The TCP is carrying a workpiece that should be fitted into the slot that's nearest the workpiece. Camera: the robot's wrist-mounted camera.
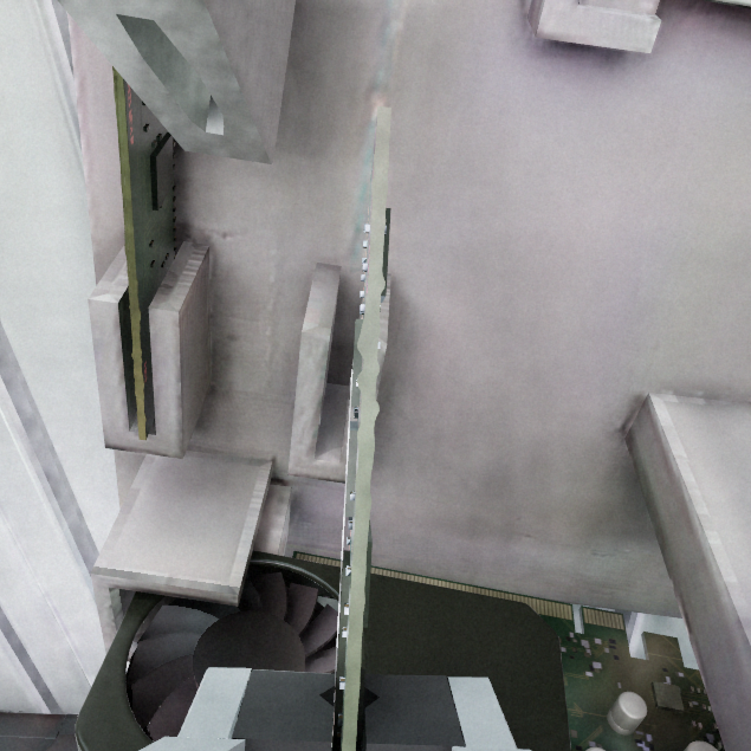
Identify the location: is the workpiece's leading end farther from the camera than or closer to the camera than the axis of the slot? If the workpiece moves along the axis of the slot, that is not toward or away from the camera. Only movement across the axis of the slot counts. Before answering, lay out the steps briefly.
Leading end at (378, 151), slot at (186, 88)
Gap along the axis ≈ 0.9 mm
Pushed straight in, it lands at (379, 143)
Its miss has a component of 16.9 px farther from the camera
Scale that way ≈ 2.64 px/mm
Offset = 16.9 / 2.64 = 6.4 mm
=> farther

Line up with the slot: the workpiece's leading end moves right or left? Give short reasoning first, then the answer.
Leading end at (378, 151), slot at (186, 88)
Gap along the axis ≈ 0.9 mm
Pushed straight in, it lands at (379, 143)
Its miss has a component of 198.6 px right
Scale that way ≈ 9.62 px/mm
Offset = 198.6 / 9.62 = 20.6 mm
=> left

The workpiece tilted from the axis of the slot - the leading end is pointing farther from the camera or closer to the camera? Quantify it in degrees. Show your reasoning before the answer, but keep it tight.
If it were straight, the workpiece would be seen about 76° from end-on
It's seen about 75° from end-on
Its tail end leans 76 - 75 = 1° closer to the camera, so its leading end points farther from the camera
=> 1° farther

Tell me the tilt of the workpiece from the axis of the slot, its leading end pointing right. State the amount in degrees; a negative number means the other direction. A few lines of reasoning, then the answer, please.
Leading end at (378, 151)
50 mm back along its center line: (354, 592)
If it were straight, that would be at (315, 586)
The difference has a component of 37.6 px right
At about 8.64 px/mm, that's 37.6 / 8.64 = 4.4 mm
Its tail end leans asin(4.4 / 50) = 5° that way, so its leading end points left
=> -5
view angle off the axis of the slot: 74°
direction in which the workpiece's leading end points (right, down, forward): [0.06, -1.00, -0.03]
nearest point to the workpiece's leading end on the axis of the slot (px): (185, 97)
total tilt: 5°
